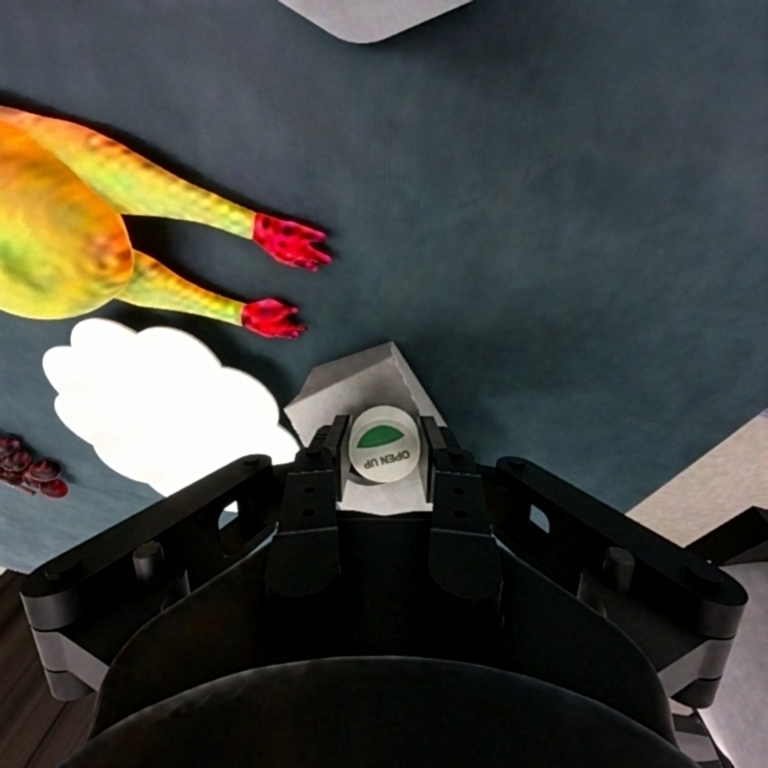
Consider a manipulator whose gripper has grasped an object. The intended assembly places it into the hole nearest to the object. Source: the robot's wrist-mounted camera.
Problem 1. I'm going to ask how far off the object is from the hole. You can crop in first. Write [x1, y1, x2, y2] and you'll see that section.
[310, 360, 490, 540]
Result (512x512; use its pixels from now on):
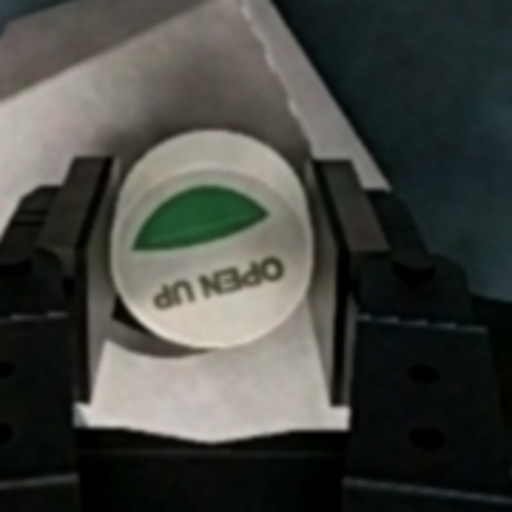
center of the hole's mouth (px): x=168, y=257
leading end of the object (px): x=212, y=221
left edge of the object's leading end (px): x=115, y=217
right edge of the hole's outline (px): x=278, y=260
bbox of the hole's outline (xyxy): [59, 151, 277, 358]
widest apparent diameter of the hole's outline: 219 px
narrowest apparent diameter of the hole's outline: 205 px
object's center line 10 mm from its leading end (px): x=211, y=248
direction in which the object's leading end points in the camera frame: [0.00, -0.26, 0.96]
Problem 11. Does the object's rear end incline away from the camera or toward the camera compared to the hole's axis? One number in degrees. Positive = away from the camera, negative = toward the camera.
4
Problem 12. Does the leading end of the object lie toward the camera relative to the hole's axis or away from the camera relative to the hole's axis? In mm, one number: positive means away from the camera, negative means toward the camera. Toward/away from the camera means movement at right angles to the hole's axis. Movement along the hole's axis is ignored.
-8
